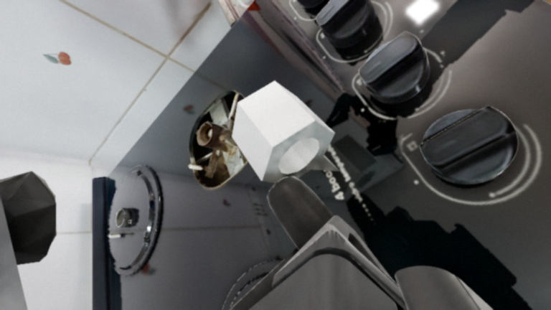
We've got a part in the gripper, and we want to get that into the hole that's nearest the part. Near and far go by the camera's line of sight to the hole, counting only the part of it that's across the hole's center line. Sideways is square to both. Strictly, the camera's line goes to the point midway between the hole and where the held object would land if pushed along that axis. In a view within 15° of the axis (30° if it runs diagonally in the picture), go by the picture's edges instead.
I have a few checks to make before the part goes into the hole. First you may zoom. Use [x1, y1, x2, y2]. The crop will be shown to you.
[210, 80, 380, 250]
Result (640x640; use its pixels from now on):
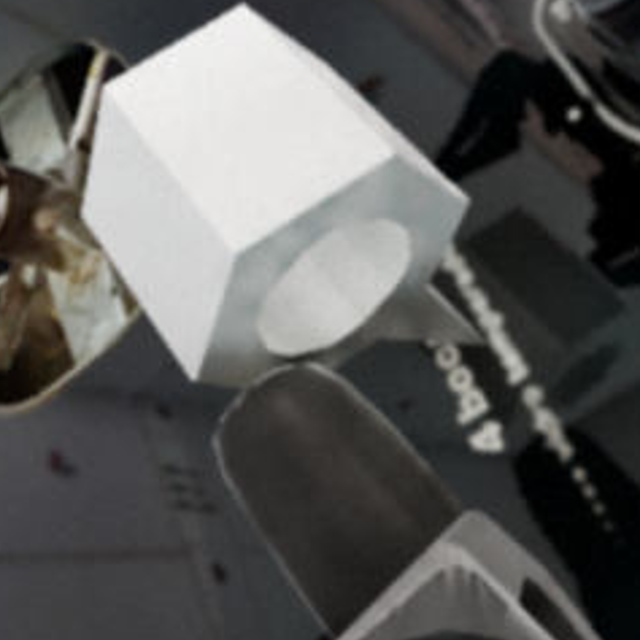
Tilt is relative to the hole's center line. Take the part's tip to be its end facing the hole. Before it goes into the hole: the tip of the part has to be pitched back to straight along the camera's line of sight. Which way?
Away from the lens
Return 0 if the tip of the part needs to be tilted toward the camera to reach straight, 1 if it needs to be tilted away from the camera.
1
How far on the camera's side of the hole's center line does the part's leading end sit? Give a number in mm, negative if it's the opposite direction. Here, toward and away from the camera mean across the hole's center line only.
-4.0
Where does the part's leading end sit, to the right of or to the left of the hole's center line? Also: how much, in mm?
Left, 19.8 mm
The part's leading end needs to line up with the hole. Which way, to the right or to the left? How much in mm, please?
Right, 19.8 mm
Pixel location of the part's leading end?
x=258, y=393
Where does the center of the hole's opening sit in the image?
x=336, y=290
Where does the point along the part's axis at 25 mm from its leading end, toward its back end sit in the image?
x=357, y=520
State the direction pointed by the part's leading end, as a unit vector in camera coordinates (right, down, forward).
[-0.59, -0.71, 0.38]
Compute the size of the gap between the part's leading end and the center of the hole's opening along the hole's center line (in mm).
3.9 mm
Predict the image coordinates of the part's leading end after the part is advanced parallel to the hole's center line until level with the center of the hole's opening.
x=245, y=375
